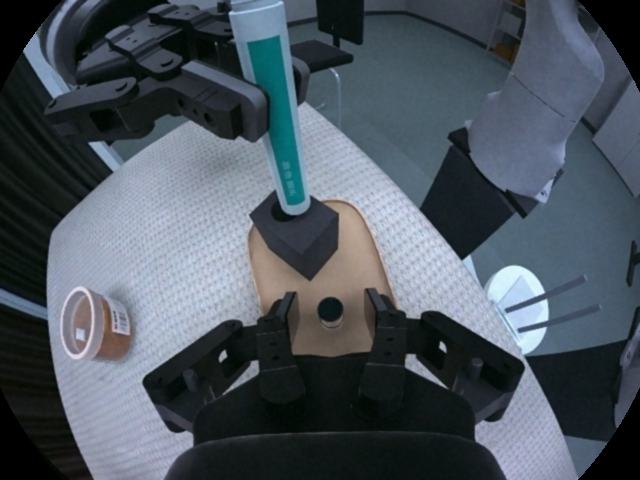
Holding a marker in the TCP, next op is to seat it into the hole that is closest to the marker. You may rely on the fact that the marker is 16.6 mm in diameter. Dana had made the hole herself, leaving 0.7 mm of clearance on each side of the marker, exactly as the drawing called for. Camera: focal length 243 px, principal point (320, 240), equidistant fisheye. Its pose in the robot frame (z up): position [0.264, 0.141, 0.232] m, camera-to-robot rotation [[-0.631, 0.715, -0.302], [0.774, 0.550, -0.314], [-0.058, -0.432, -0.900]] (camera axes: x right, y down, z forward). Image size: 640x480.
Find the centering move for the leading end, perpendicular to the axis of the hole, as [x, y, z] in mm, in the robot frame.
[2.4, -9.1, 0.0]
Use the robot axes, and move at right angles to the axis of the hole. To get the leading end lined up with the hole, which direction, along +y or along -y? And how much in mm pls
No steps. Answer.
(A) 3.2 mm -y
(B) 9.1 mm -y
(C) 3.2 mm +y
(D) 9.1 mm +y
B
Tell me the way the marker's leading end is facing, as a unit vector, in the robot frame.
[0.01, -0.01, -1.00]
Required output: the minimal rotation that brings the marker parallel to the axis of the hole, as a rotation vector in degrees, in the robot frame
[1, 1, 0]
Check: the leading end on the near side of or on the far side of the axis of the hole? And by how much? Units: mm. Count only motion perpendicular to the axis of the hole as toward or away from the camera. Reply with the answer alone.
near side, 6.3 mm
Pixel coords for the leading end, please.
(295, 203)
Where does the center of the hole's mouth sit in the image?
(285, 209)
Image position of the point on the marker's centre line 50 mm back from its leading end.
(280, 133)
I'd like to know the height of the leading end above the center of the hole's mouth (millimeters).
12.3 mm
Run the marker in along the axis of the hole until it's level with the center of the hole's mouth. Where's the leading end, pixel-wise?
(298, 214)
